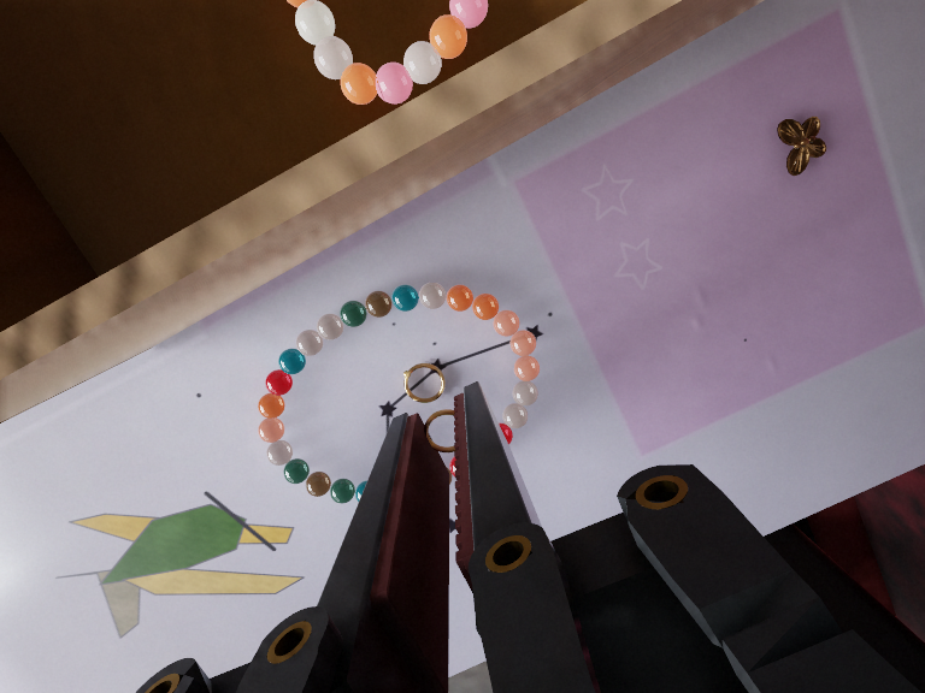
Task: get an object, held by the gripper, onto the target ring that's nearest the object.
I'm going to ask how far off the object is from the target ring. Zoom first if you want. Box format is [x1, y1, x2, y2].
[390, 340, 520, 470]
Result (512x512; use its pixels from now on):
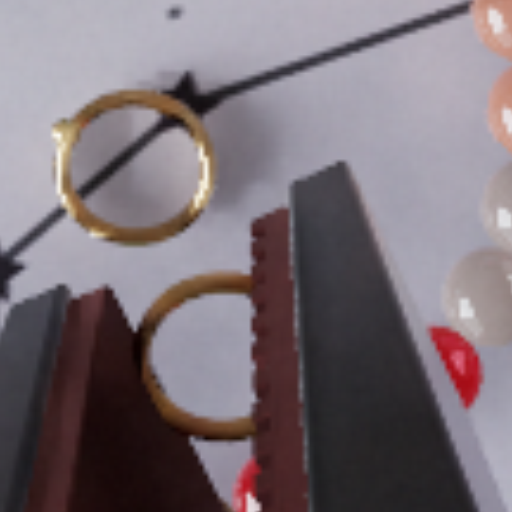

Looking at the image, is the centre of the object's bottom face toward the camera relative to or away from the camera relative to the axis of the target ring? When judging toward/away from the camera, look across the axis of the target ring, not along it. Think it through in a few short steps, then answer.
Leading end at [226, 345], target ring at [129, 170]
Gap along the axis ≈ 17.4 mm
Pushed straight on, it lands at [227, 255]
Its miss has a component of 77.7 px away from the camera
Scale that way ≈ 12.21 px/mm
Offset = 77.7 / 12.21 = 6.4 mm
Answer: Away

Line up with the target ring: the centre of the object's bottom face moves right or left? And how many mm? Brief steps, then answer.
Leading end at [226, 345], target ring at [129, 170]
Gap along the axis ≈ 17.4 mm
Pushed straight on, it lands at [227, 255]
Its miss has a component of 105.4 px right
Scale that way ≈ 12.92 px/mm
Offset = 105.4 / 12.92 = 8.2 mm
Answer: 8.2 mm left

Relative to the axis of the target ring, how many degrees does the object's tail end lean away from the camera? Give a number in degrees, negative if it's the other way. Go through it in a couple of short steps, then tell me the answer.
If it were straight, the object would be seen about 23° from end-on
It's seen about 27° from end-on
Its tail end leans 27 - 23 = 4° away from the camera, so its leading end points toward the camera
Answer: +4

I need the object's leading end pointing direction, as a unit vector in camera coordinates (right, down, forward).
[-0.04, -0.30, 0.95]
